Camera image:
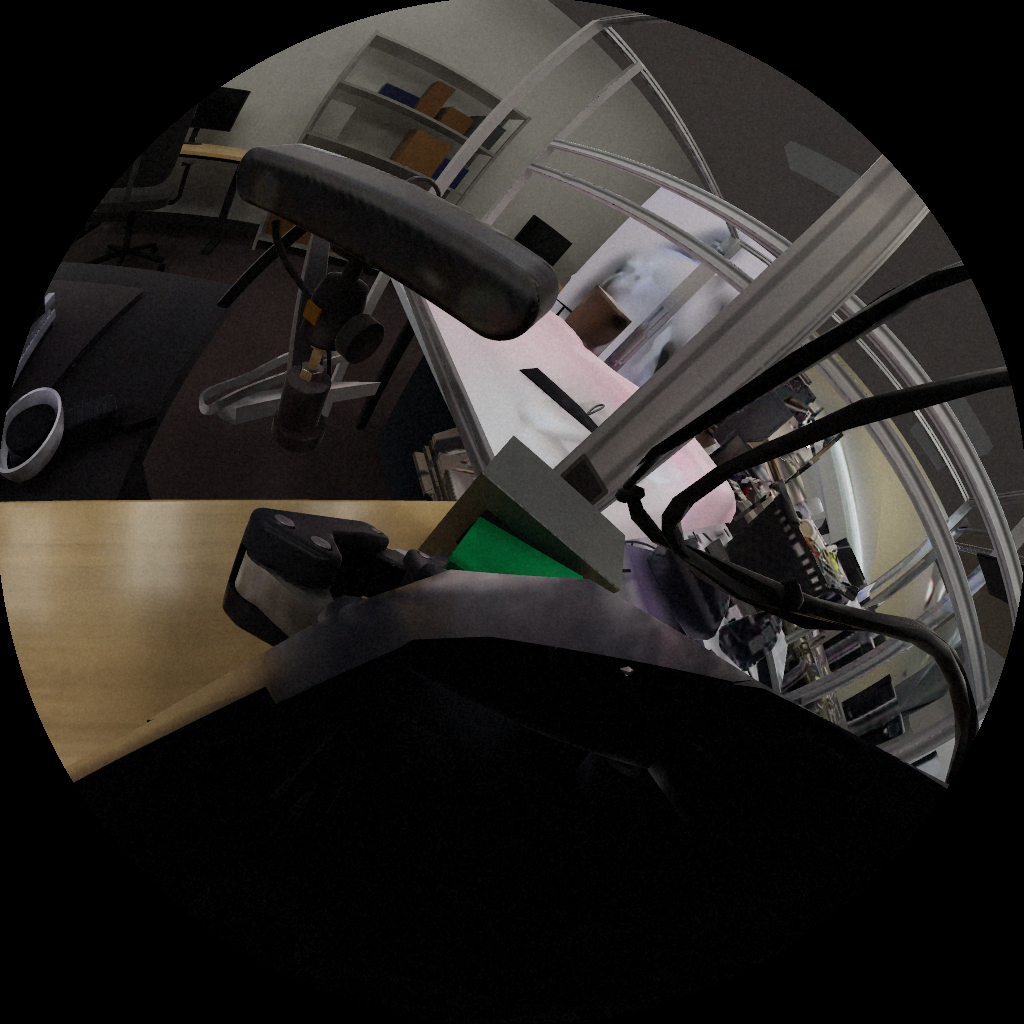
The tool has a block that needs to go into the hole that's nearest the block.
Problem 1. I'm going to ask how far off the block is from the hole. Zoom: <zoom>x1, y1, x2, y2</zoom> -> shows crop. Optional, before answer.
<zoom>420, 440, 670, 690</zoom>
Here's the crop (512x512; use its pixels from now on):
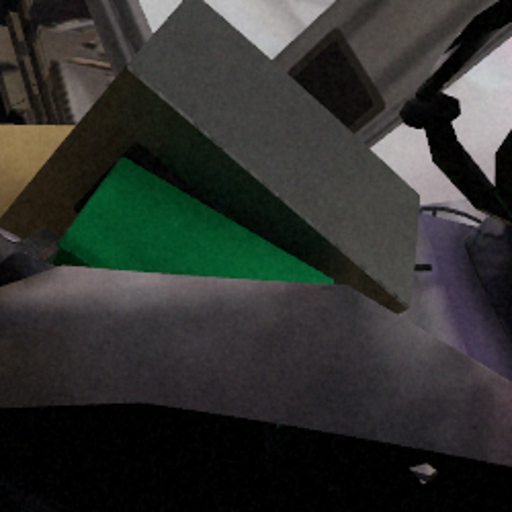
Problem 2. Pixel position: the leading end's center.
(203, 257)
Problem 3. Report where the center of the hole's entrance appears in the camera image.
(195, 253)
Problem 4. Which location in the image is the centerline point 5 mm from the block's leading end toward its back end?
(197, 269)
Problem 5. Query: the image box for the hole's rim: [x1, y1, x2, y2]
[71, 140, 324, 346]
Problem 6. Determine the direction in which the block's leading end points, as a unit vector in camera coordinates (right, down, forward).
[0.29, -0.49, 0.82]
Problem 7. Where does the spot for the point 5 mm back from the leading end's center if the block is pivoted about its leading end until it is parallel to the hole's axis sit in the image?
(197, 269)
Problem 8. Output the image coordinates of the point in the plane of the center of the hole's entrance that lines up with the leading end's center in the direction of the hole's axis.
(206, 251)
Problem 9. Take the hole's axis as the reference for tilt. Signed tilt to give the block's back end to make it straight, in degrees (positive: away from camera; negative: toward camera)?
+3°
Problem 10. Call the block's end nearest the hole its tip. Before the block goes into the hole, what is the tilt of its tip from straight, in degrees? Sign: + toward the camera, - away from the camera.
-3°
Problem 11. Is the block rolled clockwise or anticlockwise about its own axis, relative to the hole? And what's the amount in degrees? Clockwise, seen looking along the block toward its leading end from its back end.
Anticlockwise, 12°
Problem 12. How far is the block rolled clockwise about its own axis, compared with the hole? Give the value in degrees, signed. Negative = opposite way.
-12
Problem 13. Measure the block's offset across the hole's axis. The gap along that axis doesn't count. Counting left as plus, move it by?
2.3 mm
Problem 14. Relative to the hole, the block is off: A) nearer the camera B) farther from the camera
A
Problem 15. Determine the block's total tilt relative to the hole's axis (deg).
3°
